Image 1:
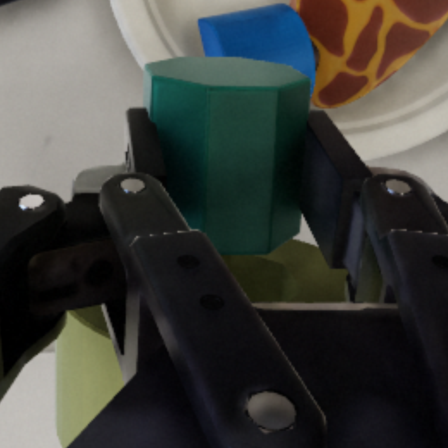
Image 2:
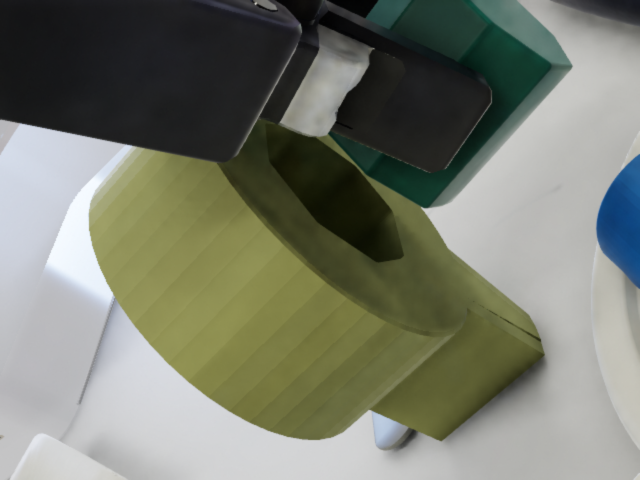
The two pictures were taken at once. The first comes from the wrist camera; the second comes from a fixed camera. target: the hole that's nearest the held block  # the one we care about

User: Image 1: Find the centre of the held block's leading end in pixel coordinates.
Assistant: (217, 222)
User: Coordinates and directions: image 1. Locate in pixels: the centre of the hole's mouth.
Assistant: (214, 277)
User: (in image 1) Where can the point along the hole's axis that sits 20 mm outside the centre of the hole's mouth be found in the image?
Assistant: (216, 202)
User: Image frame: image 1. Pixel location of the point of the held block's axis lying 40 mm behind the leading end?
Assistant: (225, 69)
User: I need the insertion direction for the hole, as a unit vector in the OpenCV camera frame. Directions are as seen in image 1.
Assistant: [-0.01, 0.99, 0.13]
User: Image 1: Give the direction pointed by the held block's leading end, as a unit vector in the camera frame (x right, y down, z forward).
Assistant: [-0.01, 0.97, 0.22]
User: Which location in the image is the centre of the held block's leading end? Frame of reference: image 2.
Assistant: (382, 149)
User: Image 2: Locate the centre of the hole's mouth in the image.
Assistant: (337, 191)
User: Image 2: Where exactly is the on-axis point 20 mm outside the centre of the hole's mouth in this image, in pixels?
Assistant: (398, 129)
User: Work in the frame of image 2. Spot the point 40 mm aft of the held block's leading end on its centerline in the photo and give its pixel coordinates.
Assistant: (501, 5)
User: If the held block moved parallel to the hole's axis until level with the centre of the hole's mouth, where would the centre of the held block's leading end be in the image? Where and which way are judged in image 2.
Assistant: (339, 193)
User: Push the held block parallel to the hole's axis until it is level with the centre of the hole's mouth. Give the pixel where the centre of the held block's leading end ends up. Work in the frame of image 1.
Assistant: (215, 276)
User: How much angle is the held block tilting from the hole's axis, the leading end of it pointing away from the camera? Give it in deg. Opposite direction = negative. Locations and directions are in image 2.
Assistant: 2
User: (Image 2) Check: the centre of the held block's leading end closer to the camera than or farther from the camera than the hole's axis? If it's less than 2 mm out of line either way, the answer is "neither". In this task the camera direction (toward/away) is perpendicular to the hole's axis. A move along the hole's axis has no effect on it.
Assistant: neither
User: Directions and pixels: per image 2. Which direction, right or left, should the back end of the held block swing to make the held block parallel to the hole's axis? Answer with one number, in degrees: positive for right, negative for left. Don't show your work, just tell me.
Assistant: 5
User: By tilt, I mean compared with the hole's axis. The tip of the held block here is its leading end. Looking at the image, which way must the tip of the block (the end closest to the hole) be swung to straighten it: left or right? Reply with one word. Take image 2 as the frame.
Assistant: left
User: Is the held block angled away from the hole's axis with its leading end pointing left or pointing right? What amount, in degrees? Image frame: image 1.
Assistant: left, 1°
